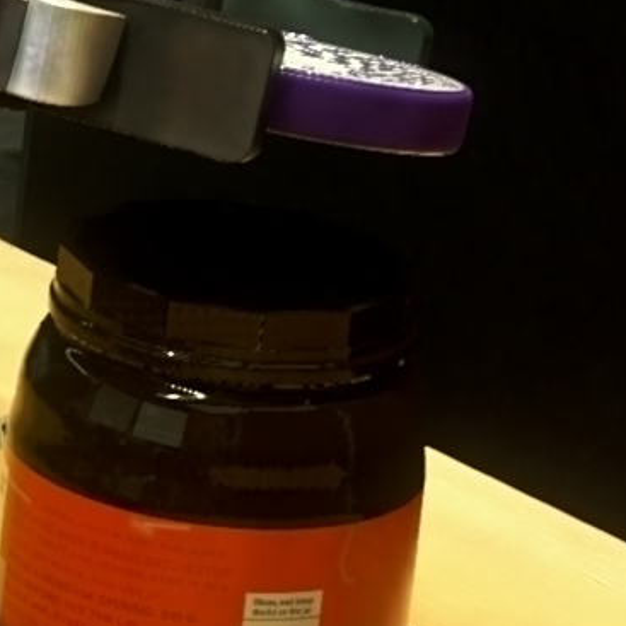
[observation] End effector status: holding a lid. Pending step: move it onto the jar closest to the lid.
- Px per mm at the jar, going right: 6.0
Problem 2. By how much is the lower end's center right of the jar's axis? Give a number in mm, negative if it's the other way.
1.5
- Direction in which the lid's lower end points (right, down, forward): [-0.21, 0.97, 0.14]
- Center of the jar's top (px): (239, 254)
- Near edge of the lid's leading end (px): (266, 131)
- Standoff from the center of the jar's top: 24.0 mm
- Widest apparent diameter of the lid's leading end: 398 px
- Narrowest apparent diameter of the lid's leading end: 45 px
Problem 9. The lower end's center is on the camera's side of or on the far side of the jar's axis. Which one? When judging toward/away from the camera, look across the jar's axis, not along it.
Far side
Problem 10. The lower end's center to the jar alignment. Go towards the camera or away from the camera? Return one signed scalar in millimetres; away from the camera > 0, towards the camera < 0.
-5.7
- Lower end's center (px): (265, 107)
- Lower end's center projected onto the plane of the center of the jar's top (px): (249, 245)
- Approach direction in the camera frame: [-0.12, 0.94, 0.31]
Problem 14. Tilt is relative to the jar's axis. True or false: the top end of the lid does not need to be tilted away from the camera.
True
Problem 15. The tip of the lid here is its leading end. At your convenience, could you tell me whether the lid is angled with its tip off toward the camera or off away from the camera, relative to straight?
Toward
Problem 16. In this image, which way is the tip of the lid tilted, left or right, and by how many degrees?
Left, 5.3 degrees
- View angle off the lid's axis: 83.6 deg
